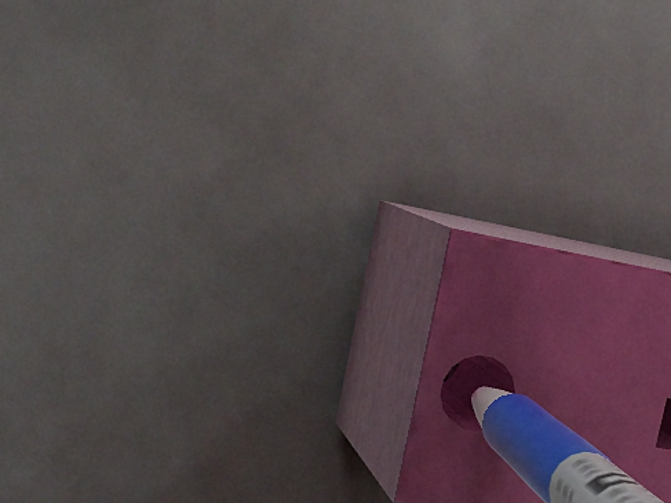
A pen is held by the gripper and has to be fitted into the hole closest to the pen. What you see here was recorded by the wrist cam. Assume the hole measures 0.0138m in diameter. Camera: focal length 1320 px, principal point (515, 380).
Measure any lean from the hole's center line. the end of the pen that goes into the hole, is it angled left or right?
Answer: right
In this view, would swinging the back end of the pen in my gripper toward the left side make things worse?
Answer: Yes
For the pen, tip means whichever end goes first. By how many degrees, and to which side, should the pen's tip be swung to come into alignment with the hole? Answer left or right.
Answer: 3 degrees, left
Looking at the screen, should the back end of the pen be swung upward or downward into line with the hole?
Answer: downward
